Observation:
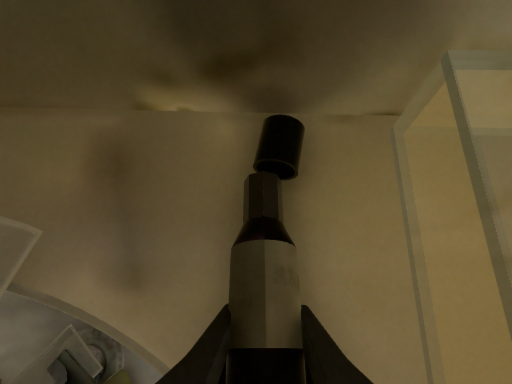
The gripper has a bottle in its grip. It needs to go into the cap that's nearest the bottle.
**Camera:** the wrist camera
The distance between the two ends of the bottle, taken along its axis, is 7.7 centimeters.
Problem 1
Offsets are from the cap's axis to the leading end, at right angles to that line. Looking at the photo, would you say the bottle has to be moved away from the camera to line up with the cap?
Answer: Yes

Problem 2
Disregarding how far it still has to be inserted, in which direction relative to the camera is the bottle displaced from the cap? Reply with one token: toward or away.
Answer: toward

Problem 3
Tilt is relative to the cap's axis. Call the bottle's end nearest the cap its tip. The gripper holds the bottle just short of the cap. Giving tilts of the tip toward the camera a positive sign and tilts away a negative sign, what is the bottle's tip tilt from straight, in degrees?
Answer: -9.1°

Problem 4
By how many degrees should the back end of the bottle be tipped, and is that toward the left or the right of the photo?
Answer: 10.7°, toward the left.

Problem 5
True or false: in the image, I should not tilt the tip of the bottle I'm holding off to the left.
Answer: True

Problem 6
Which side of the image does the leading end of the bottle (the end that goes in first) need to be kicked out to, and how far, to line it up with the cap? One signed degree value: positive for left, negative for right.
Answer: -10.7°

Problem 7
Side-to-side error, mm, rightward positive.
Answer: -5 mm
